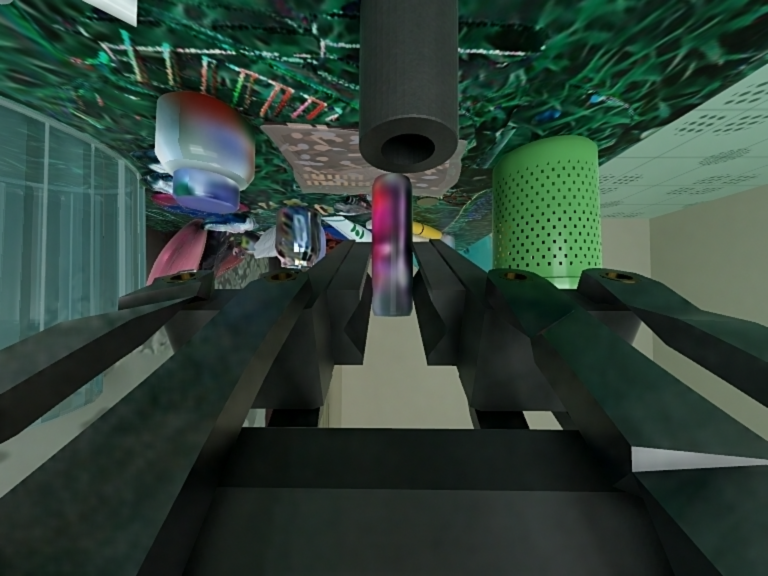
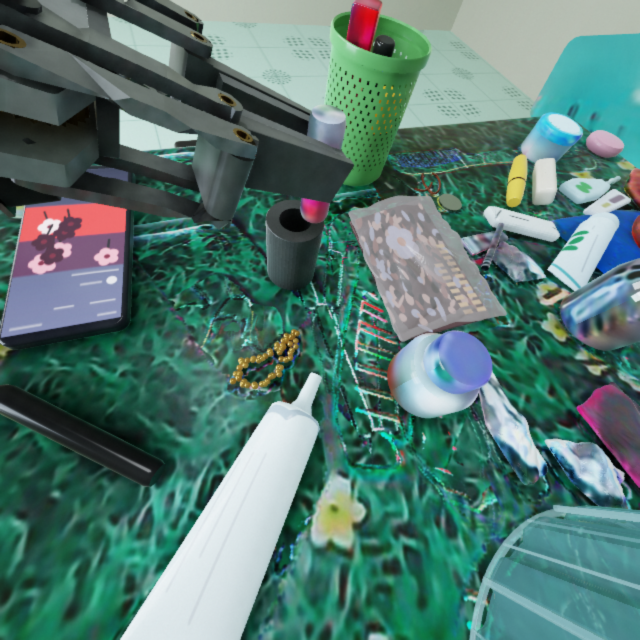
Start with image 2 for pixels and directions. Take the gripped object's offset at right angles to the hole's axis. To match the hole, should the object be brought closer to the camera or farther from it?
Farther
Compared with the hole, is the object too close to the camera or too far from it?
Too close
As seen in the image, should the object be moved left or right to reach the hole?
Left
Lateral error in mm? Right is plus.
11.4 mm
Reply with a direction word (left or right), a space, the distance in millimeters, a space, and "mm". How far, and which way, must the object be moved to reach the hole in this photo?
left 11.4 mm
